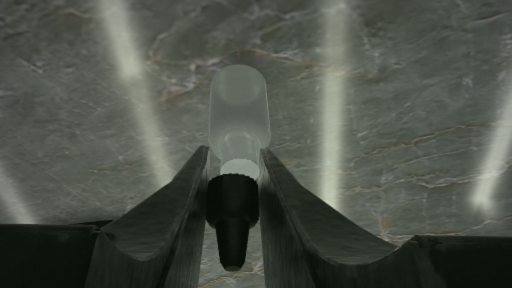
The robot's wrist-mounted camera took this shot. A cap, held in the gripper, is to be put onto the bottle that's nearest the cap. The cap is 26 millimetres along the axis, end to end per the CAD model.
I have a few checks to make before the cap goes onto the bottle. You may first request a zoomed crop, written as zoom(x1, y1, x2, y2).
zoom(120, 108, 300, 288)
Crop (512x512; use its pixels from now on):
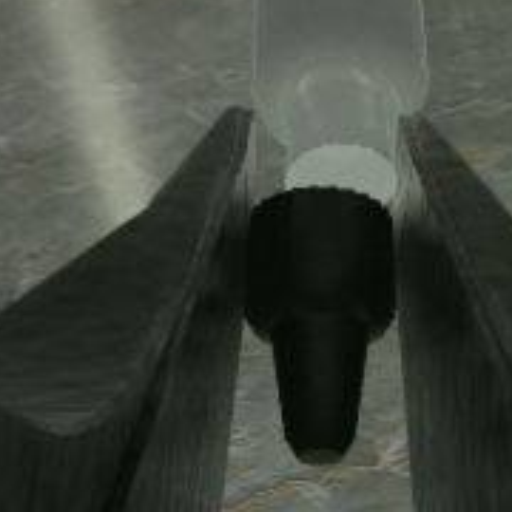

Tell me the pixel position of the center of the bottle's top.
(340, 182)

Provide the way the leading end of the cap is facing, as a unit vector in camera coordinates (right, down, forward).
[-0.03, -0.83, 0.56]

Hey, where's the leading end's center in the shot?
(320, 221)

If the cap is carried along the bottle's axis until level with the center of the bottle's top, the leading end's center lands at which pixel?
(320, 202)

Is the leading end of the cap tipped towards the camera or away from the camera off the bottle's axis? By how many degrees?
towards, 12.9 degrees

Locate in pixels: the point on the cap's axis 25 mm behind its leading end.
(320, 453)

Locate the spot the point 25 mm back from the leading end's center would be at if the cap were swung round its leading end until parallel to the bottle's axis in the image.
(319, 425)

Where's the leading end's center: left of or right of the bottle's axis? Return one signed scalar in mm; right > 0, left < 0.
-2.2

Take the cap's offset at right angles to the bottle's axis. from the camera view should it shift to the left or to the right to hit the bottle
to the right

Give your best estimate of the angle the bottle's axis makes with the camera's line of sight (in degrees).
46.6 degrees

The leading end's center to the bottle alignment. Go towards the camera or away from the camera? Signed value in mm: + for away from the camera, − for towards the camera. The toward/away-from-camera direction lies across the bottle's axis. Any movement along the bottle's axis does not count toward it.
-3.0

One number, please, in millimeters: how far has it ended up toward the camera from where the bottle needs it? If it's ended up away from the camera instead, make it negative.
-3.0 mm

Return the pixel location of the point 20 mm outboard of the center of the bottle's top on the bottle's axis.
(342, 337)
